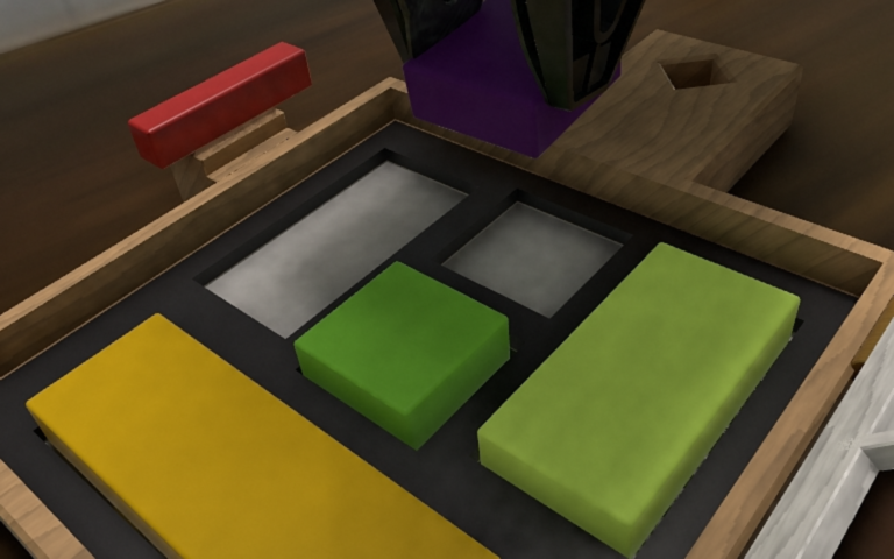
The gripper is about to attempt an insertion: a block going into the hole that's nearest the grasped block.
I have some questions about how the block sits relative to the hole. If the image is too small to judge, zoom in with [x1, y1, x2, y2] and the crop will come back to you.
[290, 0, 720, 430]
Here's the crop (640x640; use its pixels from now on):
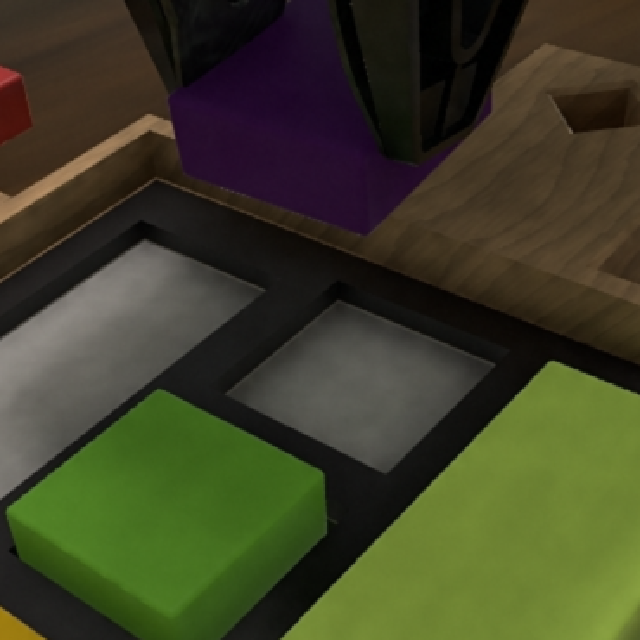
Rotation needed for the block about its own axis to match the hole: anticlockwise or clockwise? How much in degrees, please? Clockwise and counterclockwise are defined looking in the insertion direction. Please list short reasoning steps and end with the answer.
Across its leading end, its midline runs from (249, 119) to (434, 174)
Matched to the hole, that would run from (250, 118) to (432, 175)
So it's rolled about 1° anticlockwise
Answer: clockwise, 1°
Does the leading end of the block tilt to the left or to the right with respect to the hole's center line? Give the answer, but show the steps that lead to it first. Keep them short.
Leading end at (337, 145)
10 mm back along its center line: (328, 71)
If it were straight, that would be at (334, 68)
The difference has a component of 5.9 px to the left
At about 8.73 px/mm, that's 5.9 / 8.73 = 0.7 mm
Its upper end leans asin(0.7 / 10) = 4° that way, so its leading end points to the right
Answer: right
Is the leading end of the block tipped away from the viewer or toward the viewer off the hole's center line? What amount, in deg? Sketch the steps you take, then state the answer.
Leading end at (337, 145)
10 mm back along its center line: (328, 71)
If it were straight, that would be at (334, 68)
The difference has a component of 2.9 px toward the viewer
At about 3.98 px/mm, that's 2.9 / 3.98 = 0.7 mm
Its upper end leans asin(0.7 / 10) = 4° that way, so its leading end points away from the viewer
Answer: away, 4°
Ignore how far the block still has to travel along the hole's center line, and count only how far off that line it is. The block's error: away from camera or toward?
Away from the camera.
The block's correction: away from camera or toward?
Toward the camera.
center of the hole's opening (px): (359, 368)
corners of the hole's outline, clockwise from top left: (206, 386), (337, 279), (512, 350), (386, 475)
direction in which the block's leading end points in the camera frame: [0.16, 0.69, 0.71]
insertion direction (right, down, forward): [0.09, 0.74, 0.66]
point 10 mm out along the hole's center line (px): (358, 309)
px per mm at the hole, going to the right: 7.3
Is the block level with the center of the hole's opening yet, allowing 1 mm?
no
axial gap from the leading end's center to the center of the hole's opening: 33.1 mm
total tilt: 6°
